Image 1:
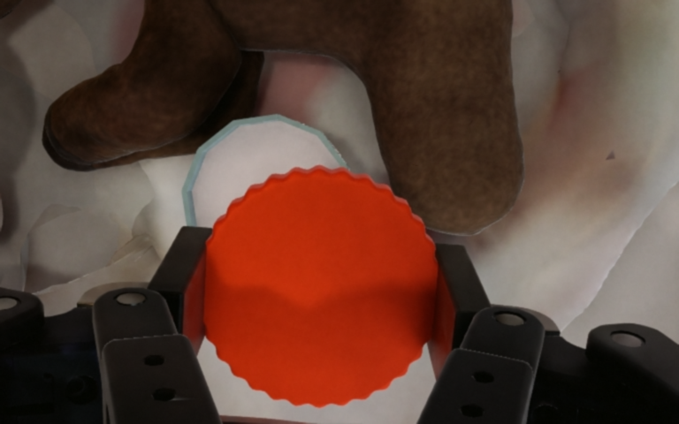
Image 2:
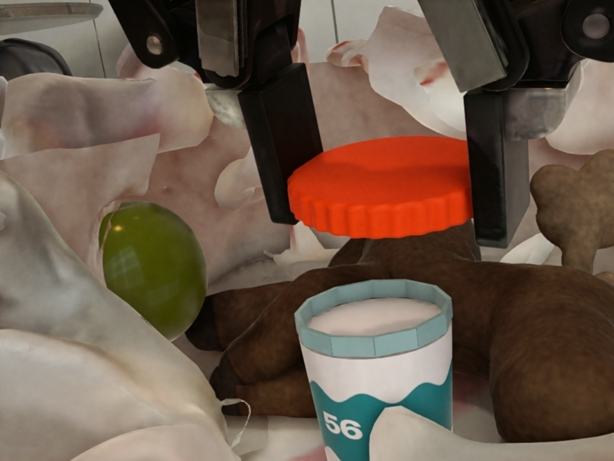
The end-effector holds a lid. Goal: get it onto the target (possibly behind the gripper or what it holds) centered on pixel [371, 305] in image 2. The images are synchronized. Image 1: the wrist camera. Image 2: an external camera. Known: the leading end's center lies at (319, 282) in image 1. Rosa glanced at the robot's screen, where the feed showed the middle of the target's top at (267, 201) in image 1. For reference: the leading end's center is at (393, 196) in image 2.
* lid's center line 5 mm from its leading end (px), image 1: (319, 289)
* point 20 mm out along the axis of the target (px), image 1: (254, 205)
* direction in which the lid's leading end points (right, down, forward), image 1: [-0.01, -0.19, 0.98]
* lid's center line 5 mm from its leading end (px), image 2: (391, 177)
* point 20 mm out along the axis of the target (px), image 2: (363, 240)
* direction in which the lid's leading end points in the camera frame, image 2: [0.13, 0.91, 0.40]
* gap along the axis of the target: 36.6 mm
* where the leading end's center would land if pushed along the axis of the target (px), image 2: (408, 331)
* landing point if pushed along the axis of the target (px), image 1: (331, 262)
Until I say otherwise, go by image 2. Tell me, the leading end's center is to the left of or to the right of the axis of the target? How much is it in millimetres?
9.2 mm right
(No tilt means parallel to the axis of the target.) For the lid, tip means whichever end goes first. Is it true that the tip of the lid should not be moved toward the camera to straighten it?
No
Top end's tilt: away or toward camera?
toward
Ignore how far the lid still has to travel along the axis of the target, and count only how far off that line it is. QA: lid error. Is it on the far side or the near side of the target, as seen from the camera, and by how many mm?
Near side, 21.3 mm
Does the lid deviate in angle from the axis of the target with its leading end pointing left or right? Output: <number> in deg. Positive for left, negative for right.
1
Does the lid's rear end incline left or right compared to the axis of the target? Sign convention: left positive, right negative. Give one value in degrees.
-1
